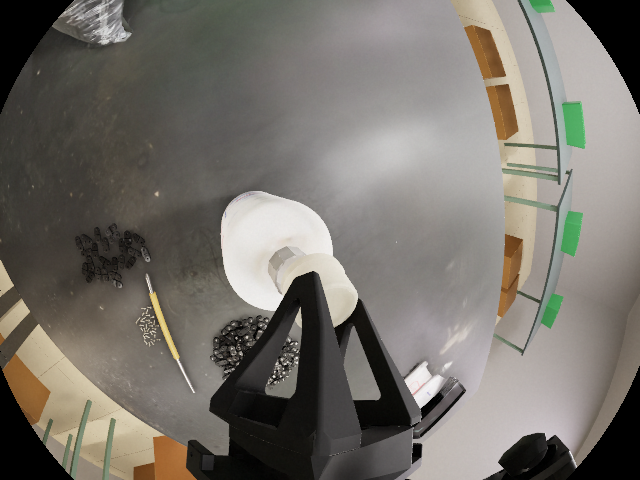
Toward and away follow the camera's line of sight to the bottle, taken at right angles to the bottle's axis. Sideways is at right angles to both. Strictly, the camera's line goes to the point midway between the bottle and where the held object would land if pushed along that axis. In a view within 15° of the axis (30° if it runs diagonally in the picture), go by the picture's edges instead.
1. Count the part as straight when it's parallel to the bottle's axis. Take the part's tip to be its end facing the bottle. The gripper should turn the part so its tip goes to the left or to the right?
So the tip goes to the left.

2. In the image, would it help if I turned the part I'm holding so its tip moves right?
No

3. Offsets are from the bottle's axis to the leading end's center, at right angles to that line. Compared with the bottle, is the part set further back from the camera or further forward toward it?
Further forward

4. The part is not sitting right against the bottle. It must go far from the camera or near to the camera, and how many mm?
Far from the camera, by 1.8 mm.

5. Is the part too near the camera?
Yes

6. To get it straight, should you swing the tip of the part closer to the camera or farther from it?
farther

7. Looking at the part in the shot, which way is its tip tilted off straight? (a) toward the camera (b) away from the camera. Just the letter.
a

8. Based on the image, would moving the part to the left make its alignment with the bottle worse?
No
